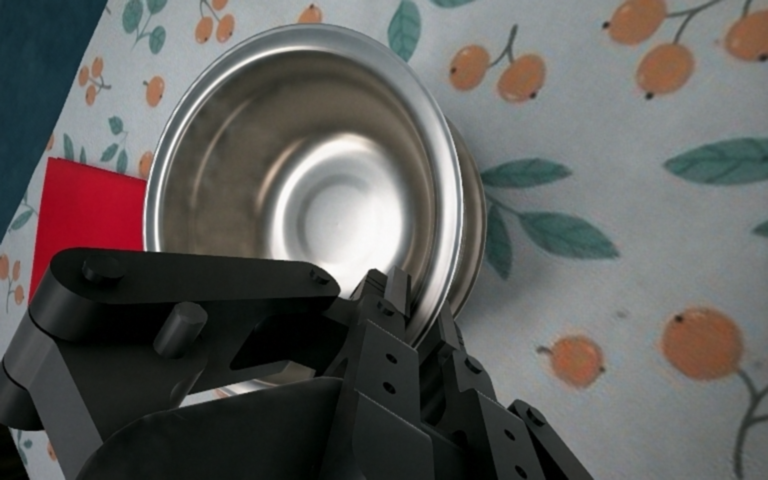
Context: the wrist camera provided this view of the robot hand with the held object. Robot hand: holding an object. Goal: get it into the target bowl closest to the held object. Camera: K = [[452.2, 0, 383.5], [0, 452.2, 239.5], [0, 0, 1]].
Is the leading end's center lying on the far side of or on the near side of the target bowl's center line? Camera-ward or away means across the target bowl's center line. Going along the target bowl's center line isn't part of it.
Near side
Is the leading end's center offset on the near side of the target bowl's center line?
Yes
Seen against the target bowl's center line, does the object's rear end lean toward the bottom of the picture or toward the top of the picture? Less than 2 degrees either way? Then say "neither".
neither
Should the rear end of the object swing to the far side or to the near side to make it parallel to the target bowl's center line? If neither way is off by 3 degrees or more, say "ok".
Far side
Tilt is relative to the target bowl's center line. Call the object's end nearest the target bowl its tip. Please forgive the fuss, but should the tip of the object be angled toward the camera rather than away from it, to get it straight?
Yes
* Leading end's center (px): (340,224)
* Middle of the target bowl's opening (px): (349,226)
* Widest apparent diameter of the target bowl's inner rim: 254 px
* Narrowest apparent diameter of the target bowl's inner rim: 209 px
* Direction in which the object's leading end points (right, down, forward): [0.42, 0.04, 0.91]
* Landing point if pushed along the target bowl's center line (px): (360,226)
